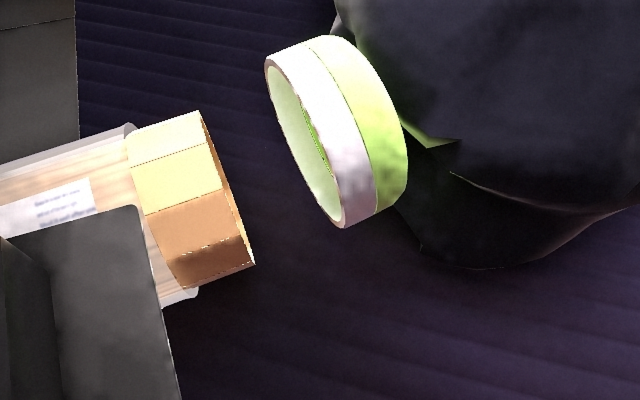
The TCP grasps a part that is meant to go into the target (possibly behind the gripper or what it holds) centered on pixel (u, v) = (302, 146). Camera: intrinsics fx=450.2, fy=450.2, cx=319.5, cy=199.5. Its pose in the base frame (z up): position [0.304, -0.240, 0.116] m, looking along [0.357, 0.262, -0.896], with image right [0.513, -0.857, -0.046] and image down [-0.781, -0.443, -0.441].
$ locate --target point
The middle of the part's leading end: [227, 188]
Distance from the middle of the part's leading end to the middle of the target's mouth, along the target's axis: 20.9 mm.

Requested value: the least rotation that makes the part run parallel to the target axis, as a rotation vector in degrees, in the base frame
[-1, -1, 5]
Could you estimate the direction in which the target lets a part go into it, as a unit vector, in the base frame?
[0.84, -0.54, 0.00]
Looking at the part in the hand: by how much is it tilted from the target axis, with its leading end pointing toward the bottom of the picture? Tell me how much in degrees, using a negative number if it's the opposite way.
5
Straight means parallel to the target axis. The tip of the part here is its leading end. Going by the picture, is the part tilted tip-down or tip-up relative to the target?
tip-down
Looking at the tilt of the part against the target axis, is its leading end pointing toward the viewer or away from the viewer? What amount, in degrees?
1° toward
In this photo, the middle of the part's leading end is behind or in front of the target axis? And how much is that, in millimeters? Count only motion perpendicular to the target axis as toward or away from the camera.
1 mm behind
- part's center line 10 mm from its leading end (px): [186, 202]
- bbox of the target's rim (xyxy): [267, 65, 340, 221]
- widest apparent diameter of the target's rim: 169 px
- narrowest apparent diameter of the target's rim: 29 px
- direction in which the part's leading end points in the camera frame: [0.93, -0.34, 0.14]
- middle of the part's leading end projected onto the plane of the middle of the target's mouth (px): [305, 153]
